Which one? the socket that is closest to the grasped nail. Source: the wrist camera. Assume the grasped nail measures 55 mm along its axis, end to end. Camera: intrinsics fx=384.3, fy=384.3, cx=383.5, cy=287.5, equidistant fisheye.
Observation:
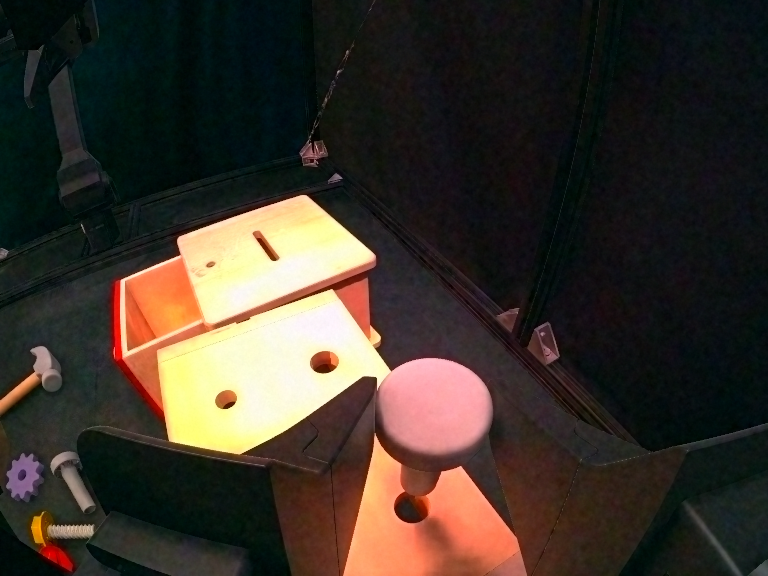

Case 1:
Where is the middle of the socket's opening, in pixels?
[412, 506]
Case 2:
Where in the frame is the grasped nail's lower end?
[418, 480]
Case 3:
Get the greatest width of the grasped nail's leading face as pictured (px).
37
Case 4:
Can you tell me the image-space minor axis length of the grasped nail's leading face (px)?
33
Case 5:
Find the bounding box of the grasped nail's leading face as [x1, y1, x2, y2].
[400, 463, 436, 496]
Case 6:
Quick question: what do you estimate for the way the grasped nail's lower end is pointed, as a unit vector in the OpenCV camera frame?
[-0.01, 0.78, 0.63]
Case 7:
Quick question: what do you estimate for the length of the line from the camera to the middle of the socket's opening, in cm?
17.6 cm
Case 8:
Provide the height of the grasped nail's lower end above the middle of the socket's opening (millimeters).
25.7
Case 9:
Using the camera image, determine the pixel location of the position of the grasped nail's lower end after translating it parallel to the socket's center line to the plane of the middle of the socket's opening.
[414, 500]
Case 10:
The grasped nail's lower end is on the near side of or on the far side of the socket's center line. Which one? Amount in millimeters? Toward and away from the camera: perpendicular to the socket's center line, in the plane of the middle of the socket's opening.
3.0 mm to the far side
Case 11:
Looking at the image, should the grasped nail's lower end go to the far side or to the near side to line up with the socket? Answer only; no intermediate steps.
Near side
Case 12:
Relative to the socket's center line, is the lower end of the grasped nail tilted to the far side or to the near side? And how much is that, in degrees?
1 degree to the near side
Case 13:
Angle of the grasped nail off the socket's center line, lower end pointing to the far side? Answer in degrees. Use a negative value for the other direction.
-1
